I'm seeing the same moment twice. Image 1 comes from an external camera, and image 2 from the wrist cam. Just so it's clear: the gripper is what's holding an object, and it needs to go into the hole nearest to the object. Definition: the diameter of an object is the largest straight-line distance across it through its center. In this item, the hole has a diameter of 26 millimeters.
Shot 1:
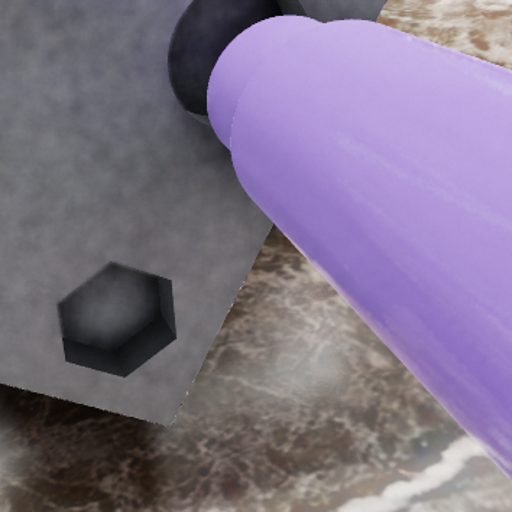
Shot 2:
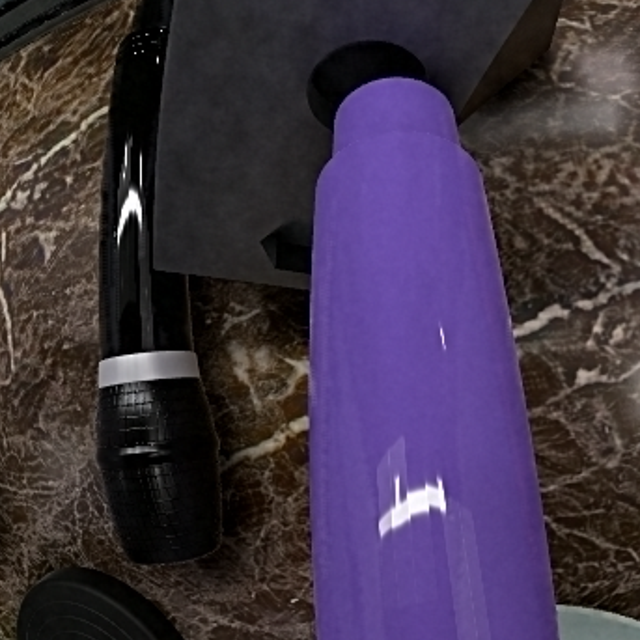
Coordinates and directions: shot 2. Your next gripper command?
Swing the object's back end 4° to the near side, pivoting on its leading end. Shift the object 5.1 mm left and 5.3 mm to the near side. Then push it straight in.
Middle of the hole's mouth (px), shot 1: (240, 55)
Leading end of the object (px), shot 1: (275, 89)
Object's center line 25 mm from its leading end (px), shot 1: (343, 134)
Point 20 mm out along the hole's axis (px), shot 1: (289, 76)
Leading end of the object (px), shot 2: (394, 121)
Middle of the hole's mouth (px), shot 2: (368, 92)
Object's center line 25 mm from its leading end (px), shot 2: (400, 208)
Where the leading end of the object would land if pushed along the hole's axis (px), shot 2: (393, 110)
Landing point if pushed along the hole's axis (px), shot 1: (266, 84)

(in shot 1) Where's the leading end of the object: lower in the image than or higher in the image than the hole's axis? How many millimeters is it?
2.7 mm lower

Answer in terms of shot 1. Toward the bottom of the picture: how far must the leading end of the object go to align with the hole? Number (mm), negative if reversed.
-2.7

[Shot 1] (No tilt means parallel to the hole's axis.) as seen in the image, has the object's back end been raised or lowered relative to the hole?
it's been lowered.
